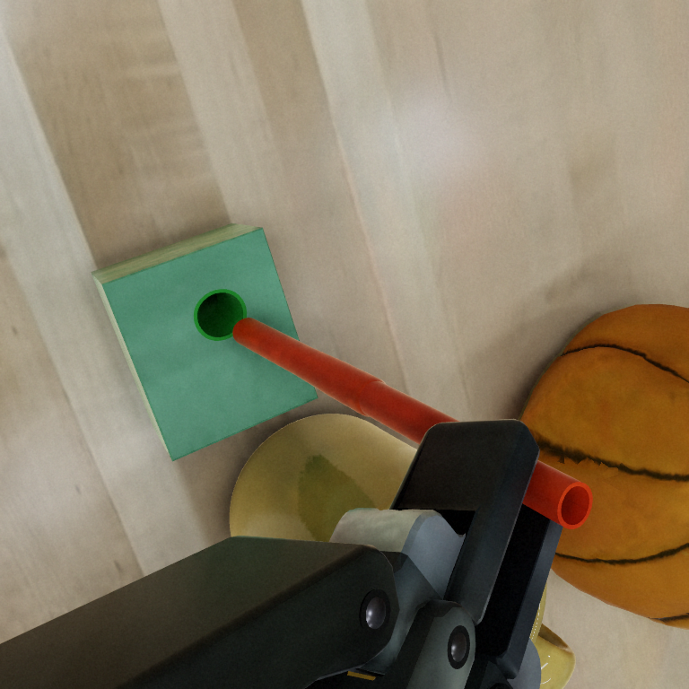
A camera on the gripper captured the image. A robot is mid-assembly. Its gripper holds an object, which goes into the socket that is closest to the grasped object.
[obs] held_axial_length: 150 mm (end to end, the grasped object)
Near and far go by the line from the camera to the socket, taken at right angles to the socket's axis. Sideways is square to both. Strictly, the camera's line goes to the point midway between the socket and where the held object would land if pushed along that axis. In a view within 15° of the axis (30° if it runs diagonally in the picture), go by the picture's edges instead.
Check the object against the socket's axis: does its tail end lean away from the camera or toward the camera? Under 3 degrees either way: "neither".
away

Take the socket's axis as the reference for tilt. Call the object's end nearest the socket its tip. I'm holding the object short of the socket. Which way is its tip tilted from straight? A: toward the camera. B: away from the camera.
A

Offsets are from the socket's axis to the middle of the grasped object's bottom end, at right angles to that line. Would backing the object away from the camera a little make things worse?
Yes

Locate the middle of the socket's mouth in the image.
(220, 315)

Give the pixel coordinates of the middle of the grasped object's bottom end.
(246, 331)

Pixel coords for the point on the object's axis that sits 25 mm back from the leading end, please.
(276, 347)

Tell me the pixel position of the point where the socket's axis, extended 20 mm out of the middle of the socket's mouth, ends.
(235, 324)

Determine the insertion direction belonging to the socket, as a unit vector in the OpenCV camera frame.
[-0.38, -0.18, 0.91]

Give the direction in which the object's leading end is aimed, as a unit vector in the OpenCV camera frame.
[-0.48, -0.21, 0.85]

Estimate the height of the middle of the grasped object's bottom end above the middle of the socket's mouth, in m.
0.0034

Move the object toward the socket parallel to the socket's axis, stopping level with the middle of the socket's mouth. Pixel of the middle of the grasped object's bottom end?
(243, 329)
